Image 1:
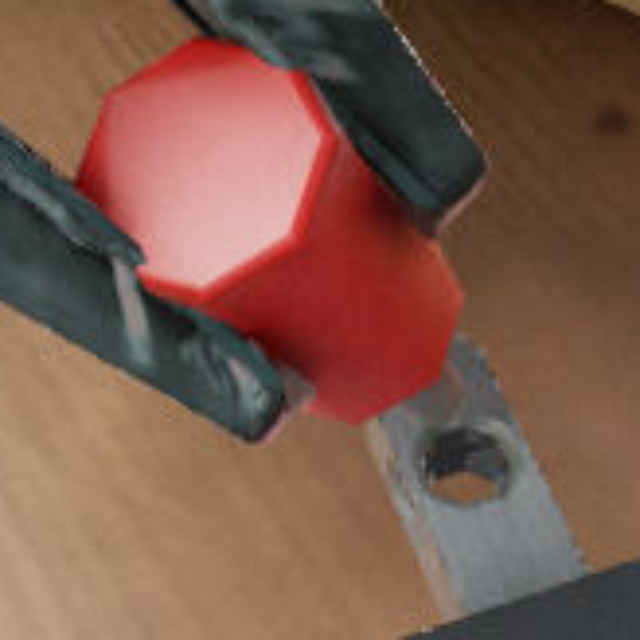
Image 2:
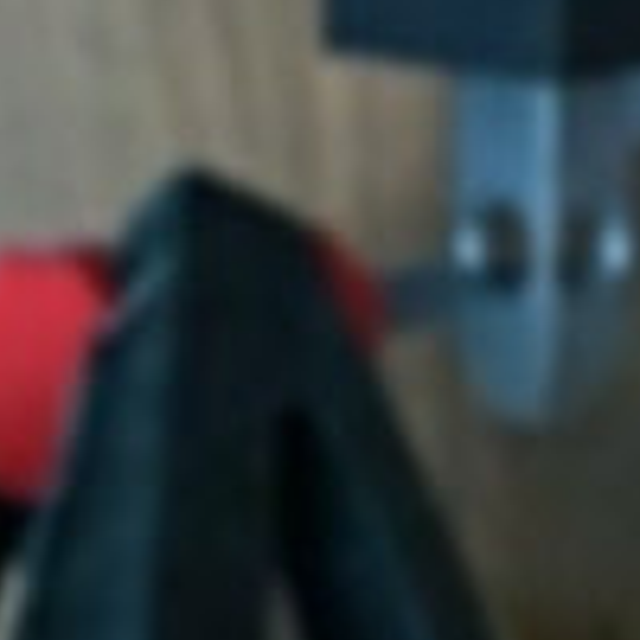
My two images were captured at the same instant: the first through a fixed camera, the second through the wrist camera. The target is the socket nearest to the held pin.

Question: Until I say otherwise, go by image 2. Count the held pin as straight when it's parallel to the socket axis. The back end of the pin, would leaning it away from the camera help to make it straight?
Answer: Yes
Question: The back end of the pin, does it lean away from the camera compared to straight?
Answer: No
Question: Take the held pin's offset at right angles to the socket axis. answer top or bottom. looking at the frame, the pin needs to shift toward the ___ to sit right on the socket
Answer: top
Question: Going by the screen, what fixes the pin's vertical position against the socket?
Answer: Bring it higher
